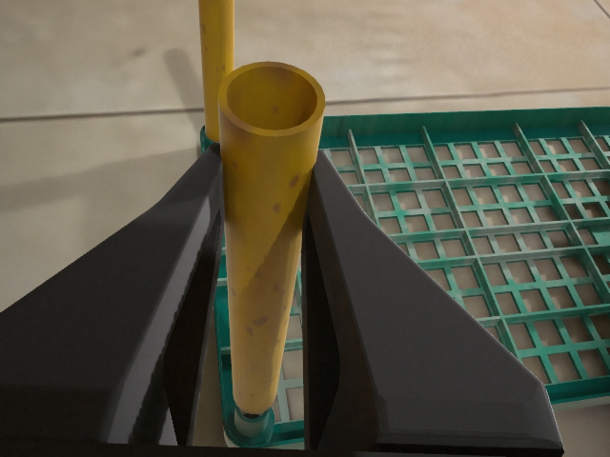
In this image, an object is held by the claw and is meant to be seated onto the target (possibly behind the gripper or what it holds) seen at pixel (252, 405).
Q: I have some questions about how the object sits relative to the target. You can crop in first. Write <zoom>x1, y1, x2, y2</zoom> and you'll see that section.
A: <zoom>180, 310, 300, 430</zoom>
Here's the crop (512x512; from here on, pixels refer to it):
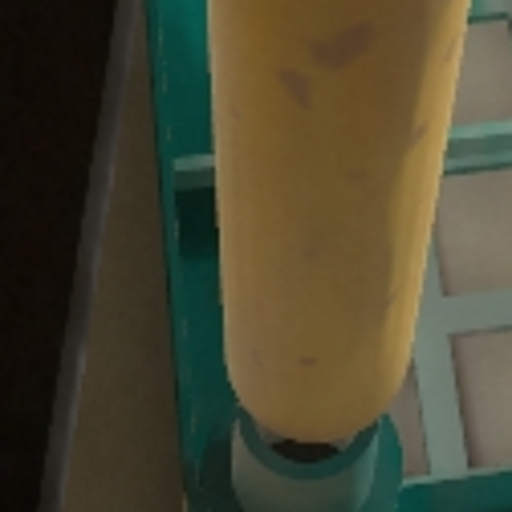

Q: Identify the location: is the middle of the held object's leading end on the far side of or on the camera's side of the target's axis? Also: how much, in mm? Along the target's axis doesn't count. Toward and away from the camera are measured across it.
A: far side, 5 mm

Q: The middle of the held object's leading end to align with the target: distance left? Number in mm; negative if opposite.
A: 0

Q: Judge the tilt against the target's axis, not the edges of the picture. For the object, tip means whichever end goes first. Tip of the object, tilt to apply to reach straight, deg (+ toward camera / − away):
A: 1.9°
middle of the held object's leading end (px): [318, 349]
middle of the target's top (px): [308, 406]
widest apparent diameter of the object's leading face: 186 px
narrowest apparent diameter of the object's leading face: 181 px
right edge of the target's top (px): [381, 412]
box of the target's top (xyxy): [236, 336, 381, 480]
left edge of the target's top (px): [235, 401]
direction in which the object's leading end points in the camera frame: [-0.10, 0.55, 0.83]
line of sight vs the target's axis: 17.3°
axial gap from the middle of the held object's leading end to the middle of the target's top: 5 mm
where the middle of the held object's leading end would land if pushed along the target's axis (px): [316, 364]
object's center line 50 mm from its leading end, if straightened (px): [336, 162]
